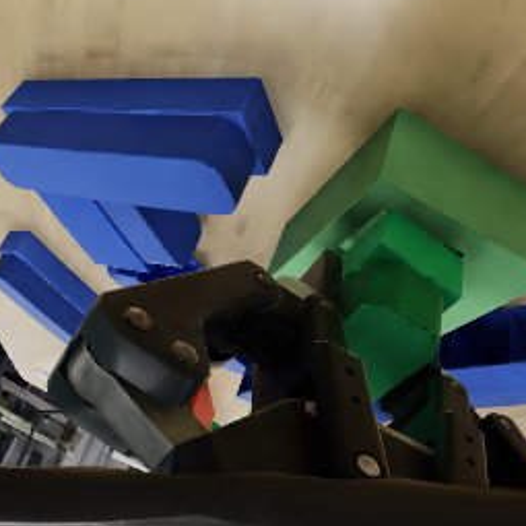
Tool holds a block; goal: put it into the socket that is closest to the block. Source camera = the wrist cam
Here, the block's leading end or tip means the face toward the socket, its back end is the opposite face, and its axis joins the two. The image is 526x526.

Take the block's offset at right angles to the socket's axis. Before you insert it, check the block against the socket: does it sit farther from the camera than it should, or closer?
Closer
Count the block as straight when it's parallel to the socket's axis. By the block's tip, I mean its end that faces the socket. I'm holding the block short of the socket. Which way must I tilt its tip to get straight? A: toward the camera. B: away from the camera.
A
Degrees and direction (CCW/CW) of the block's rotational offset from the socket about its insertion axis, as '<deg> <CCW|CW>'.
2 CW
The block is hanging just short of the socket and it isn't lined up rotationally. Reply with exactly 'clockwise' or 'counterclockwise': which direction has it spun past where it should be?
clockwise
